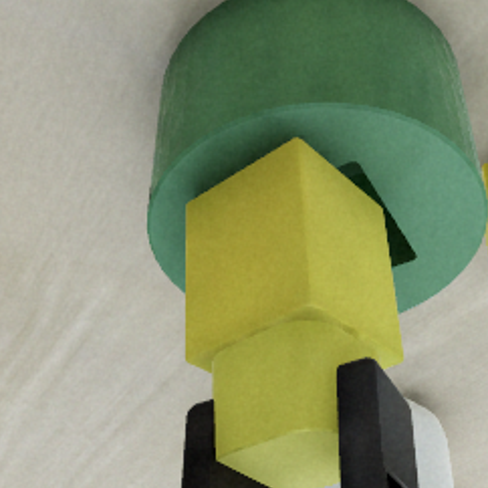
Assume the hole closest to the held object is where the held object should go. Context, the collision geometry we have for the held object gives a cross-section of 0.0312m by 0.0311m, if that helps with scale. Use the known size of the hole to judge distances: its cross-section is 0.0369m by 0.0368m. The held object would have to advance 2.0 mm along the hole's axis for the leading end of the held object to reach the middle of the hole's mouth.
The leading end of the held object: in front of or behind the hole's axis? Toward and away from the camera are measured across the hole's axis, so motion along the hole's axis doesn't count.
In front
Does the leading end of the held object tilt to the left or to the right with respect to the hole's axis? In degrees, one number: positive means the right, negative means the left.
-2.0
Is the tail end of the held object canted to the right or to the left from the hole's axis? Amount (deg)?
2.0° right
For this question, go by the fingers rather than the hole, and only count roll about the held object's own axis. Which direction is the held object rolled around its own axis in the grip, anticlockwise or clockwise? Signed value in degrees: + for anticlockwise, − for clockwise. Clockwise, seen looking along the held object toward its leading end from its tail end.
11.0
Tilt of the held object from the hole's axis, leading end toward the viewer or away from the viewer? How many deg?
5.0° toward
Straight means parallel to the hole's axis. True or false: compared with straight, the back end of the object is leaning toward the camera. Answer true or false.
false
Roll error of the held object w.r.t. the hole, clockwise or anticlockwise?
Anticlockwise
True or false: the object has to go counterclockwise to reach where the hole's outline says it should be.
False.
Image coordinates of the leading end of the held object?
(285, 206)
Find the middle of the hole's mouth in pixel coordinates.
(316, 239)
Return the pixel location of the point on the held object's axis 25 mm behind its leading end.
(292, 305)
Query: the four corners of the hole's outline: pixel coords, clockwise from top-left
(206, 219), (356, 159), (418, 258), (284, 303)
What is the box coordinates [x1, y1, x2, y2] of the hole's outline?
[206, 159, 418, 303]
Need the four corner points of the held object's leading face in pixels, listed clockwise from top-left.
(183, 204), (297, 134), (384, 208), (275, 263)
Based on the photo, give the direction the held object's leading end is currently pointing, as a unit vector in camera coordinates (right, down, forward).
[-0.05, -0.88, 0.48]
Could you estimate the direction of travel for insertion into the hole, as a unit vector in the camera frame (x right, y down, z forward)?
[-0.01, -0.83, 0.55]
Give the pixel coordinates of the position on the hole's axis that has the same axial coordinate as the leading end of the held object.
(316, 246)
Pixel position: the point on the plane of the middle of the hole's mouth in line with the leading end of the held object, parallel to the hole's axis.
(285, 199)
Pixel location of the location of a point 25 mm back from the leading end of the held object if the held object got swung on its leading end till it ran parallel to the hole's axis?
(287, 299)
